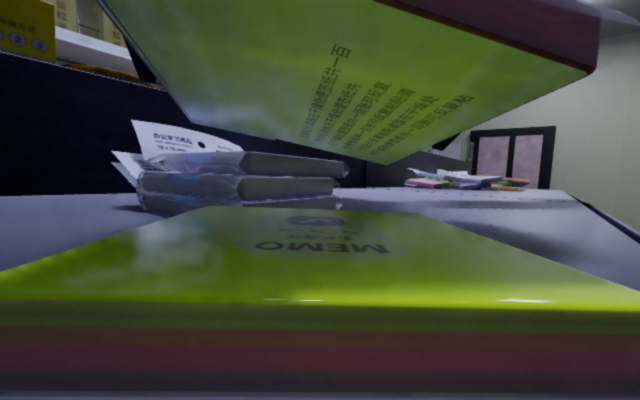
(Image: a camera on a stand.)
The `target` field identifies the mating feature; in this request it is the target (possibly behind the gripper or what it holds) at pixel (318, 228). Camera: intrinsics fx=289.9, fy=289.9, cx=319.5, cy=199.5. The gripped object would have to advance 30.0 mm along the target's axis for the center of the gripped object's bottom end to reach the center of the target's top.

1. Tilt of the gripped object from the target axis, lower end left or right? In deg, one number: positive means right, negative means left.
-9
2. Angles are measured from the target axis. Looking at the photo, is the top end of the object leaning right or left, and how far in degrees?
Right, 9°
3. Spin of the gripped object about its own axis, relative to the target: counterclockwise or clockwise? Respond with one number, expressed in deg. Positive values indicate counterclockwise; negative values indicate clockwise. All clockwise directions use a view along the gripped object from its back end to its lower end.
6
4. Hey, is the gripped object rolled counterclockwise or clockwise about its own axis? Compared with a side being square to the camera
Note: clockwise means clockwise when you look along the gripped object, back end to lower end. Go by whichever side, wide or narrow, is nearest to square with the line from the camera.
counterclockwise
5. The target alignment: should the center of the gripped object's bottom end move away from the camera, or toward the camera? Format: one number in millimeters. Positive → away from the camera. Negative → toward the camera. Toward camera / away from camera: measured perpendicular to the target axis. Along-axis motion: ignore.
-10.4
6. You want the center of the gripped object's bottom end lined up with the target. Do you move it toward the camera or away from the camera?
toward
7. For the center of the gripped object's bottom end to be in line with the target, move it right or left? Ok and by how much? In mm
right, 4.1 mm
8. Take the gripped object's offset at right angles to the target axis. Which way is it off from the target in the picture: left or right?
Left
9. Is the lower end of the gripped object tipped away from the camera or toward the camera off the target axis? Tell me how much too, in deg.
toward, 10°
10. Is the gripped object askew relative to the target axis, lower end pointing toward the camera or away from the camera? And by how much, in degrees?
toward, 10°
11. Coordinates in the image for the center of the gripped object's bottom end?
[305, 106]
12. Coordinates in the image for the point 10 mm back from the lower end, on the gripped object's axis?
[313, 70]
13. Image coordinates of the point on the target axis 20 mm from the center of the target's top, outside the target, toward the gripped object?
[321, 141]
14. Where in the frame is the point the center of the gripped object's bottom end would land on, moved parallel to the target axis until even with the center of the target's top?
[301, 221]
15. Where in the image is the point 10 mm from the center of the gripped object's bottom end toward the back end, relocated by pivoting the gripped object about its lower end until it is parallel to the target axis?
[307, 66]
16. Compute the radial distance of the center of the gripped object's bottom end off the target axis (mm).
11.2 mm
